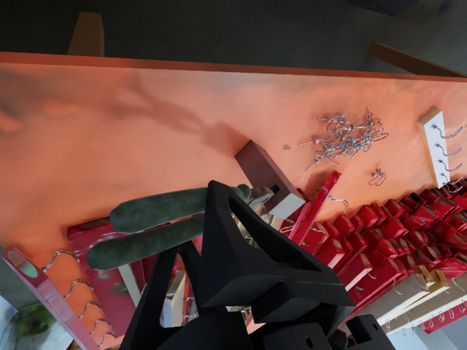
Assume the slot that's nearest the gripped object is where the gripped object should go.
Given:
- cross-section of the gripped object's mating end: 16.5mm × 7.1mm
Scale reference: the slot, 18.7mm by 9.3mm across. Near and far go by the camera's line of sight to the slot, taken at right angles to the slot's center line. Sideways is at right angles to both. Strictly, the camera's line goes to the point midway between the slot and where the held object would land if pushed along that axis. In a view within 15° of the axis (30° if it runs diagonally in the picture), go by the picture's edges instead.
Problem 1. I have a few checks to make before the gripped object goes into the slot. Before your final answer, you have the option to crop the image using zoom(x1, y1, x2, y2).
zoom(210, 130, 310, 230)
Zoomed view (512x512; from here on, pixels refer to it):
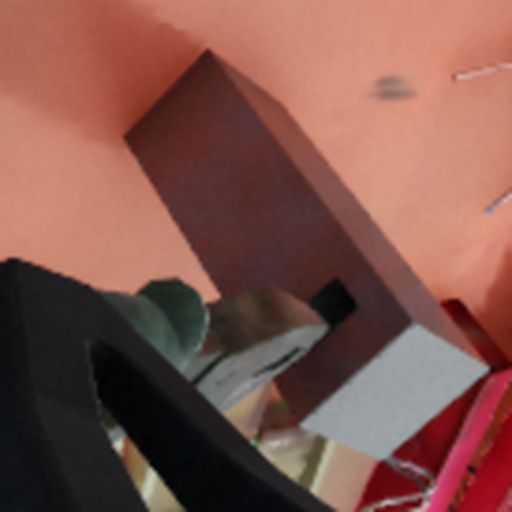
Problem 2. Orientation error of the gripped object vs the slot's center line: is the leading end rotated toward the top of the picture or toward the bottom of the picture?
Up
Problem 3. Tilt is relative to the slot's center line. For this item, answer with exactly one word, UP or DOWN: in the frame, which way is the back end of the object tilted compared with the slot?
DOWN
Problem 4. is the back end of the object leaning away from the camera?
no
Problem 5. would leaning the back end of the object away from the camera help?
yes
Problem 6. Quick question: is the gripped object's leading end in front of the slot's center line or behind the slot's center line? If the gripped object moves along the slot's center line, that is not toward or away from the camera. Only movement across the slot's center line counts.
In front
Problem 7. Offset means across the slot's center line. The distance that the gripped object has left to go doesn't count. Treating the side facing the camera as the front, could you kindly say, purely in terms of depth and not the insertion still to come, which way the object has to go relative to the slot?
Toward the back
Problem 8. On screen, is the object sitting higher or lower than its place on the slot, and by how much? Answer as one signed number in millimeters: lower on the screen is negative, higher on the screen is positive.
-2.4 mm
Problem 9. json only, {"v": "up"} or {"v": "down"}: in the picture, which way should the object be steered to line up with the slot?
{"v": "up"}
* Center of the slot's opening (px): (314, 321)
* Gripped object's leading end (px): (310, 332)
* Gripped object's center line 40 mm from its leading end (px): (212, 359)
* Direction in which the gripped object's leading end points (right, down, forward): [0.55, -0.05, 0.83]
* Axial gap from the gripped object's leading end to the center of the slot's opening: 3.9 mm
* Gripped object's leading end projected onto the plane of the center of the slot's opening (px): (321, 338)
